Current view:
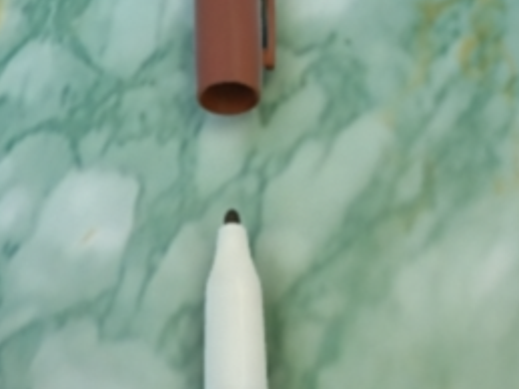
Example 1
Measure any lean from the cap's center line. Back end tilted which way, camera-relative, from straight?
Toward the camera.
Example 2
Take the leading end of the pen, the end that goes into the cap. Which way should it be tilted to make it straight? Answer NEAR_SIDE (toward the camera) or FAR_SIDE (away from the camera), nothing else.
NEAR_SIDE
